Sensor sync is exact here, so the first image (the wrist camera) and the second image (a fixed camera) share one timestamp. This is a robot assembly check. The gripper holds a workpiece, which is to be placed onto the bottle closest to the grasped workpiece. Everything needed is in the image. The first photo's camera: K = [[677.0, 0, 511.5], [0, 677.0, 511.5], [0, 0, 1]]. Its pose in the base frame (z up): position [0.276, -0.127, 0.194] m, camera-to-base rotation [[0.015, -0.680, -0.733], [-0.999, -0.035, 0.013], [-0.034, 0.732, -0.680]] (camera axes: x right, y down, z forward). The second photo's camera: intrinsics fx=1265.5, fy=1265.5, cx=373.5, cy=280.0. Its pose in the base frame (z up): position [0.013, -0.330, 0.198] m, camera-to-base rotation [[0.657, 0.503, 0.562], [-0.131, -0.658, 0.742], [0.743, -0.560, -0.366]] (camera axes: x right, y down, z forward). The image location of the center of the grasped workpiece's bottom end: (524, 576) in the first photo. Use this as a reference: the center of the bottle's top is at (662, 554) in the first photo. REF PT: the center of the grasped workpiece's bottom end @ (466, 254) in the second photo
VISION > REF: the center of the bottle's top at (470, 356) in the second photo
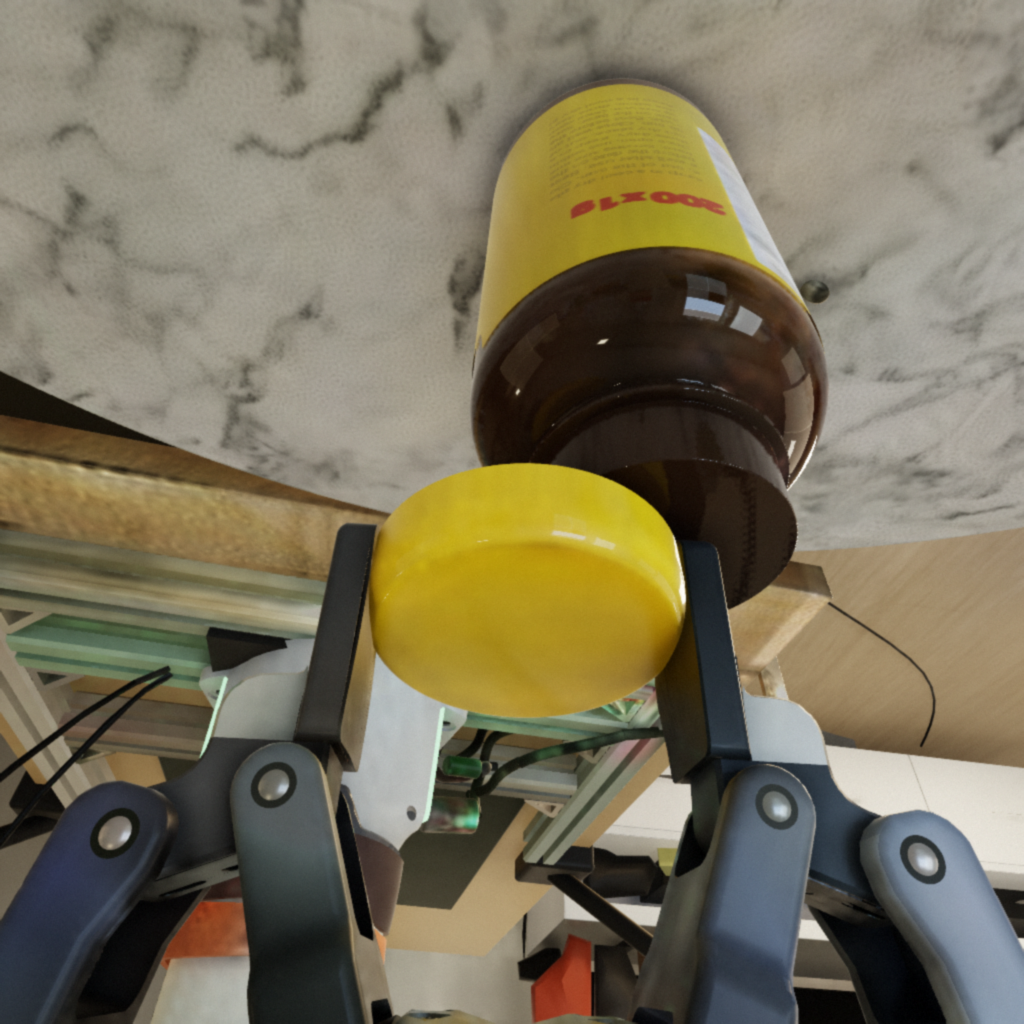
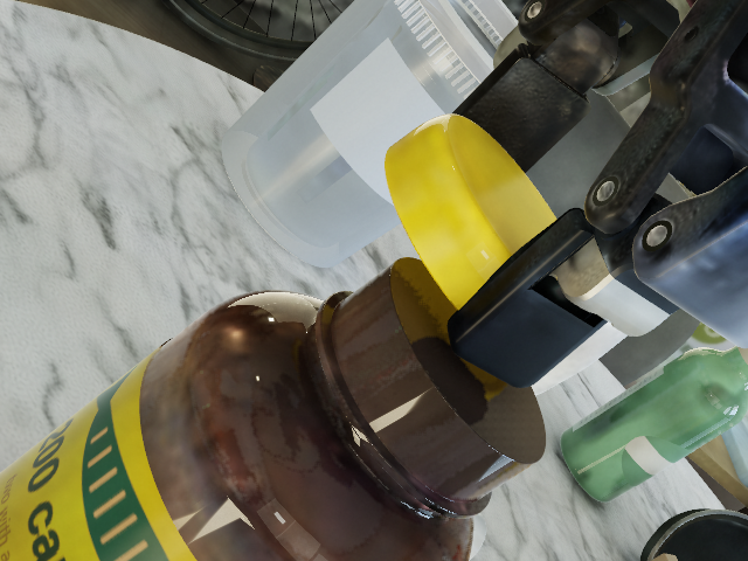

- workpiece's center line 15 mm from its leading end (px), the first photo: (524, 644)
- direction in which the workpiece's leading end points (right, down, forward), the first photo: [0.02, -0.71, 0.71]
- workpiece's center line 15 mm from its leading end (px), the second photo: (523, 215)
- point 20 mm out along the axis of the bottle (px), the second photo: (549, 301)
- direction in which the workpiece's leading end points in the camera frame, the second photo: [-0.77, 0.53, 0.36]
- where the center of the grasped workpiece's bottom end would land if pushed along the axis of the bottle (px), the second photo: (445, 269)
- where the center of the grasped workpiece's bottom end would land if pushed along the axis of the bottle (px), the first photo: (525, 551)
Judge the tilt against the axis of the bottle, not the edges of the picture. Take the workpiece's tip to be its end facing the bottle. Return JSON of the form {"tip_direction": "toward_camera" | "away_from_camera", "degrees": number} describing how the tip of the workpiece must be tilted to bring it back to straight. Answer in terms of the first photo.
{"tip_direction": "toward_camera", "degrees": 2}
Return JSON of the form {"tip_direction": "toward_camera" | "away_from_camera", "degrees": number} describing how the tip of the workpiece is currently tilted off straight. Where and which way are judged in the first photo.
{"tip_direction": "away_from_camera", "degrees": 2}
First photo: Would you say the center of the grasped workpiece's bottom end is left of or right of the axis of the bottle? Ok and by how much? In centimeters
left, 2.60 cm
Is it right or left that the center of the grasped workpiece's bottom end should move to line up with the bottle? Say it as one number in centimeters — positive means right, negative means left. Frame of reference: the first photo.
2.60
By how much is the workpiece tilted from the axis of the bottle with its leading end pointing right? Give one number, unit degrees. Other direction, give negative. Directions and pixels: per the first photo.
-1
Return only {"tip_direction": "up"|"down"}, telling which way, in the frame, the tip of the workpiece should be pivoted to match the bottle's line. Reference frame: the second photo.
{"tip_direction": "down"}
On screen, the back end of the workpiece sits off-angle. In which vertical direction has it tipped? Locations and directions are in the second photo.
Down
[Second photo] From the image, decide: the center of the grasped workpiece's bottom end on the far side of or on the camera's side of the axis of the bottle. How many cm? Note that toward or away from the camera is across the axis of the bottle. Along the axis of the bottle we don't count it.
far side, 1.92 cm
